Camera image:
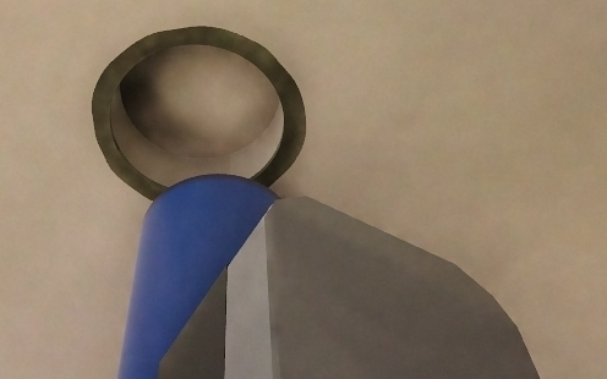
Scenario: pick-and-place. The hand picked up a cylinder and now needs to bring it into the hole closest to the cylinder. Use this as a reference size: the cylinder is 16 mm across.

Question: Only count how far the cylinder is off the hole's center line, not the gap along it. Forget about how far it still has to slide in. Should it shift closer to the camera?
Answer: Yes
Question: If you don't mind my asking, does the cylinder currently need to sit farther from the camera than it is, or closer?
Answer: closer
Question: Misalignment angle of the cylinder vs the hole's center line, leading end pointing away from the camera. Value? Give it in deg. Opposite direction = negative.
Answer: -1
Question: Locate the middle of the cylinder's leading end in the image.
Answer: (218, 235)
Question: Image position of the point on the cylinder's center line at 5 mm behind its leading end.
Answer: (218, 268)
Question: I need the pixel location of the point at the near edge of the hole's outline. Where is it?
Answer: (201, 44)
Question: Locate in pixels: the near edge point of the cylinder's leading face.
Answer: (224, 170)
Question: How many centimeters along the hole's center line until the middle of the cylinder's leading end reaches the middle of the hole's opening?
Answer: 0.56 cm
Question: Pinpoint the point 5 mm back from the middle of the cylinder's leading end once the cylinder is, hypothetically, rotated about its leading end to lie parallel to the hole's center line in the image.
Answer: (217, 267)
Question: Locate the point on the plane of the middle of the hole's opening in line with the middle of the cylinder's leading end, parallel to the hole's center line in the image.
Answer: (220, 203)
